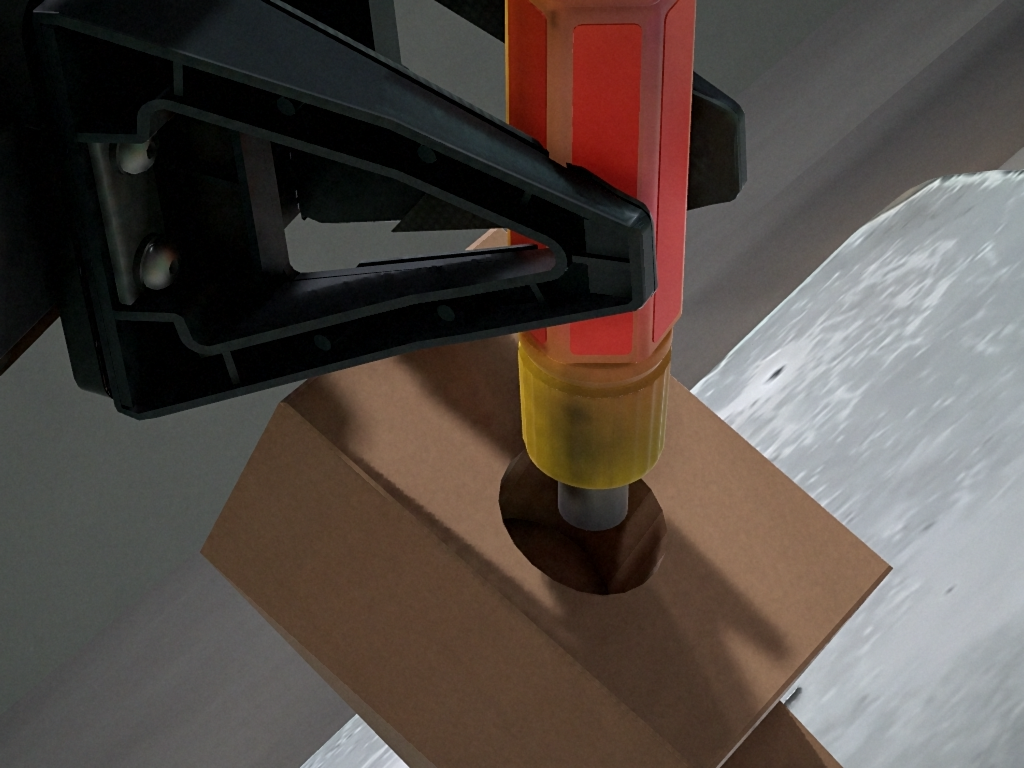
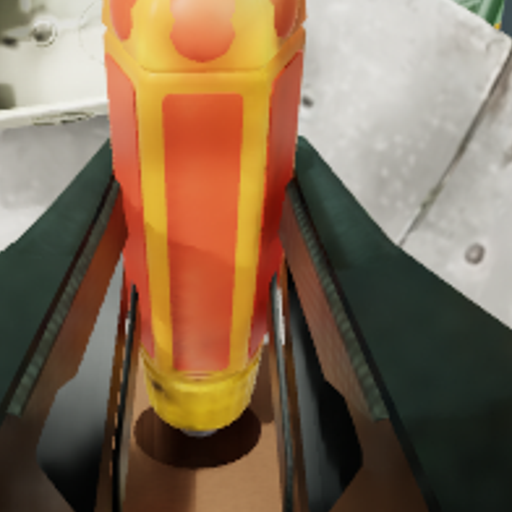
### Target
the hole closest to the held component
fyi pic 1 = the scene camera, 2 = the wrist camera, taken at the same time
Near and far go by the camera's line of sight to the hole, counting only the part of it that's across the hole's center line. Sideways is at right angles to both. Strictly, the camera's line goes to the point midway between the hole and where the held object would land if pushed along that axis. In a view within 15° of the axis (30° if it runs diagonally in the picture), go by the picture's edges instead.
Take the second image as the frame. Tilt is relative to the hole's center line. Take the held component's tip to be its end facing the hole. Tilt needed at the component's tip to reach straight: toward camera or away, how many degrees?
Toward, 24°
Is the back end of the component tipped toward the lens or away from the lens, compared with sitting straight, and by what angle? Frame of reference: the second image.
Toward the lens, 24°
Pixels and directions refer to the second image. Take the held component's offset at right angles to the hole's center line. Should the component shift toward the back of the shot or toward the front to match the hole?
Toward the front
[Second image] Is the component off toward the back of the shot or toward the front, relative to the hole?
Toward the back
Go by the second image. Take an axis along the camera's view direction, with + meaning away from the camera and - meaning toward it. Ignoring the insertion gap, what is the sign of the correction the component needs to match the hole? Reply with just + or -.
-
